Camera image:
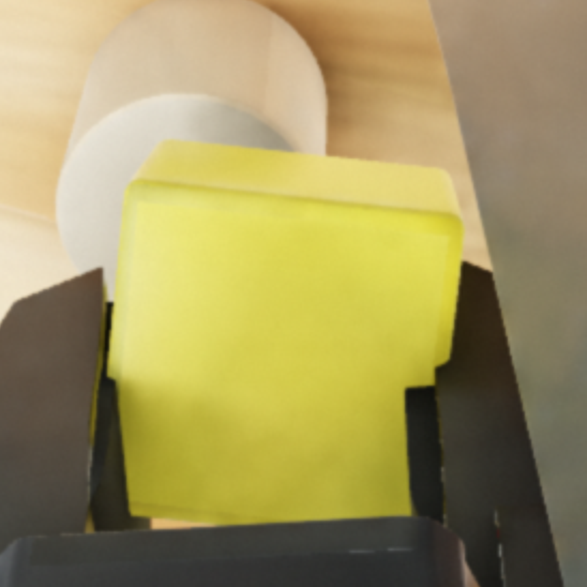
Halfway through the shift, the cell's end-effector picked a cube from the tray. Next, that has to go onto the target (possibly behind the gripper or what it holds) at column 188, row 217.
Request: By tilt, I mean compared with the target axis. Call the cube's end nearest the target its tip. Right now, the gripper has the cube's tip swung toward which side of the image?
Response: Right
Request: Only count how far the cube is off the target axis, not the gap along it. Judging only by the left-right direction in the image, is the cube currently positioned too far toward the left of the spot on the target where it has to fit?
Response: No
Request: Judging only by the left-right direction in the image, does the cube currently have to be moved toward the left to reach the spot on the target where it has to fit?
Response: Yes
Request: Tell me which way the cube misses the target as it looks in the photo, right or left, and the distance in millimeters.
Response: Right, 11.0 millimeters
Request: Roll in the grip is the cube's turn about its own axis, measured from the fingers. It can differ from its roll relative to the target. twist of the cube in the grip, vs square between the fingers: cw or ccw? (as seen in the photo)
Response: cw
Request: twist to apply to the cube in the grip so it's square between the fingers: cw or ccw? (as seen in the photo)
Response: ccw
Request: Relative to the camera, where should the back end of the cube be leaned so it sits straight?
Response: Away from the camera
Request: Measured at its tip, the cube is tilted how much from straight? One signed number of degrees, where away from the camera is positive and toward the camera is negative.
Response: +18°
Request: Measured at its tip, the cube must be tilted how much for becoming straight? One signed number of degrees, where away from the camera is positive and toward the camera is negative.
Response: -18°
